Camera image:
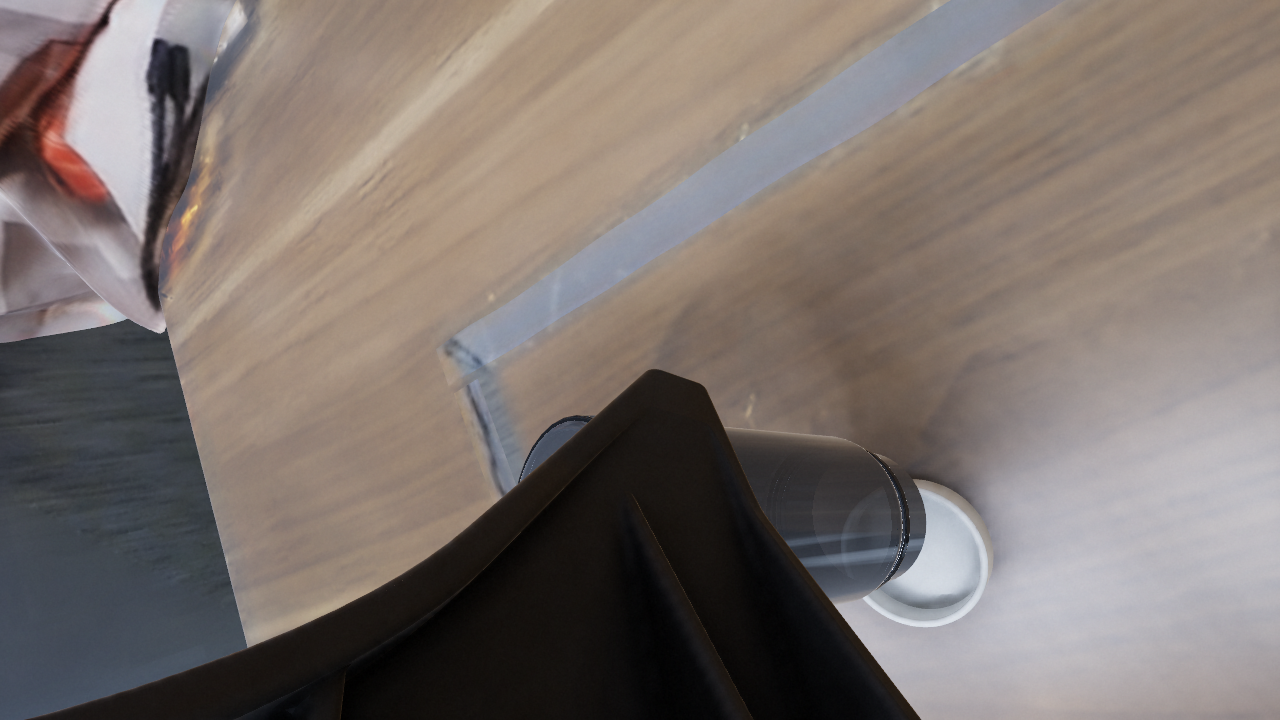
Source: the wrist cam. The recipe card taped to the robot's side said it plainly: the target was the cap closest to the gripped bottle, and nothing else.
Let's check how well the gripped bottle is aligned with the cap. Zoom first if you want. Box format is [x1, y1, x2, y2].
[730, 240, 1190, 700]
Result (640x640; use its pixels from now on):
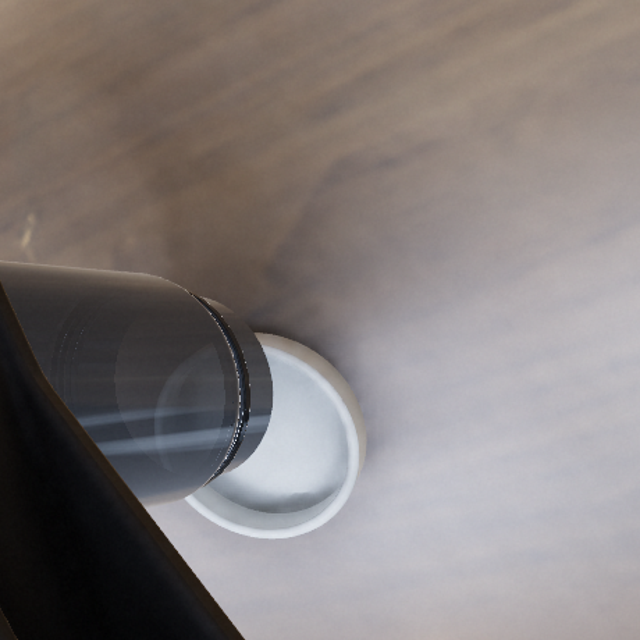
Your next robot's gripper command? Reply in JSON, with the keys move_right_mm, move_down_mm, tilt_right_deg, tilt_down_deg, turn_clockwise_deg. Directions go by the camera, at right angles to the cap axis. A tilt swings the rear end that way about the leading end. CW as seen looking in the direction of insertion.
{"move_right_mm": 6.6, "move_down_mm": 13.1, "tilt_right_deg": 17, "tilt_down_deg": 9, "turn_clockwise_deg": 0}
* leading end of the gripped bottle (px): (188, 385)
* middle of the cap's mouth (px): (250, 440)
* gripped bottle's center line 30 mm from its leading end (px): (76, 388)
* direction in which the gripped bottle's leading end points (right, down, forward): [0.76, 0.12, 0.64]
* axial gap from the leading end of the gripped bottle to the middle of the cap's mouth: 17.1 mm
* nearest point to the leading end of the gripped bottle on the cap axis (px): (227, 468)
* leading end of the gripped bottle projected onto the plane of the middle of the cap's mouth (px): (214, 364)
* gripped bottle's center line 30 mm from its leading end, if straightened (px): (131, 431)
